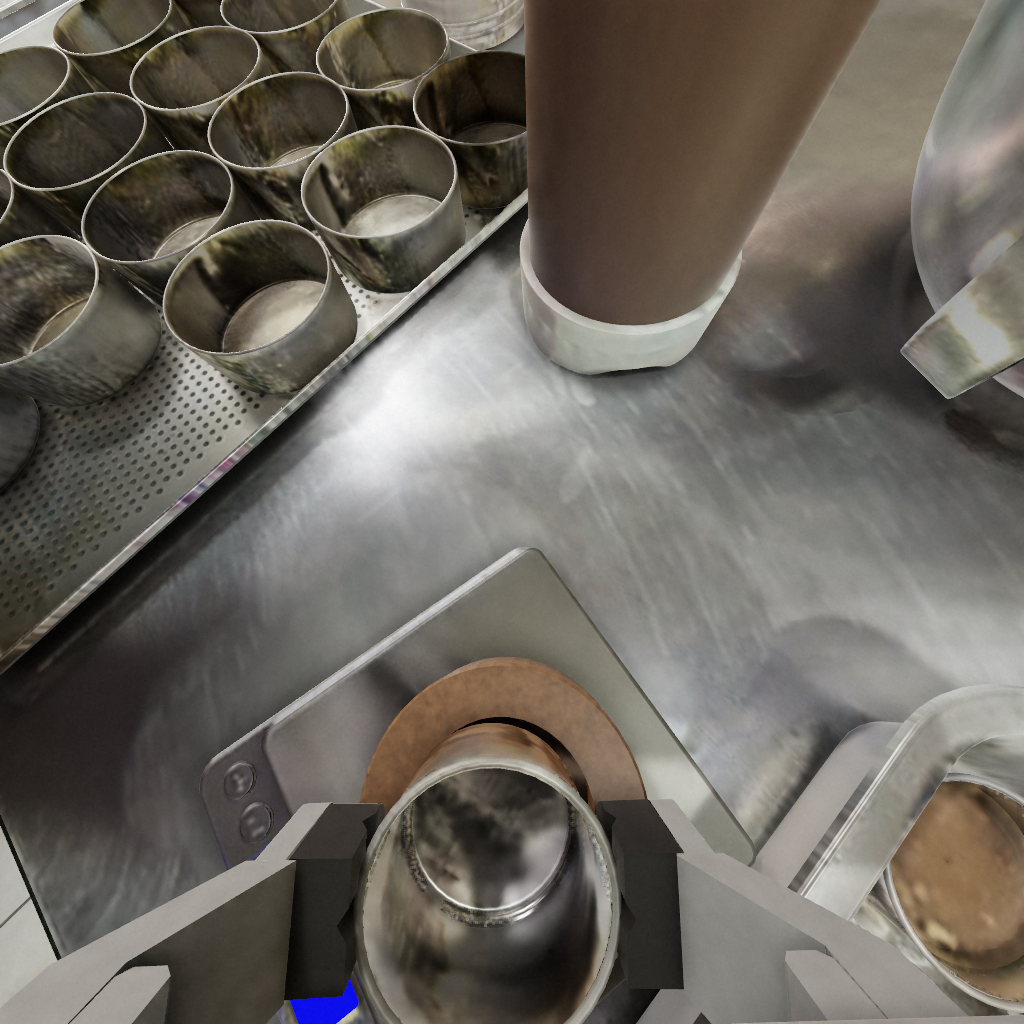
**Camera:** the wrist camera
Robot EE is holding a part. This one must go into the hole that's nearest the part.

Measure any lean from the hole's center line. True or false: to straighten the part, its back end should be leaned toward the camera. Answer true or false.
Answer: true
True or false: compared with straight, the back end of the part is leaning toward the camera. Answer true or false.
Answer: false
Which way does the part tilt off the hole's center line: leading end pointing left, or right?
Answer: Left
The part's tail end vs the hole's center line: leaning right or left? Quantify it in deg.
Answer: 7° right
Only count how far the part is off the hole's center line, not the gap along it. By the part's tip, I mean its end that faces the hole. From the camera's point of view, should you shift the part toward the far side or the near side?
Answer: The far side
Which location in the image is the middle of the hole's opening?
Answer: (501, 821)
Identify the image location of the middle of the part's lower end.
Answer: (490, 815)
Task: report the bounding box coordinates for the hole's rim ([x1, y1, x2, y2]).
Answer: [408, 717, 596, 942]
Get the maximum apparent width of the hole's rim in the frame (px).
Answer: 226
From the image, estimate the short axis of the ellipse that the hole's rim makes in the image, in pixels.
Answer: 188
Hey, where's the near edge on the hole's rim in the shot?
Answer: (521, 719)
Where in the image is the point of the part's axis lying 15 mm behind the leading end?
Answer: (489, 866)
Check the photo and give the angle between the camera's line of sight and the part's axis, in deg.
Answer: 28
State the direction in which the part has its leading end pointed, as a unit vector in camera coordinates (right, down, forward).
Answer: [-0.04, 0.18, 0.98]
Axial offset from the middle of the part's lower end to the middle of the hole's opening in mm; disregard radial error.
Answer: 3.4 mm
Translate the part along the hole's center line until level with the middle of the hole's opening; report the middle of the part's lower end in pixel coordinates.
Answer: (492, 808)
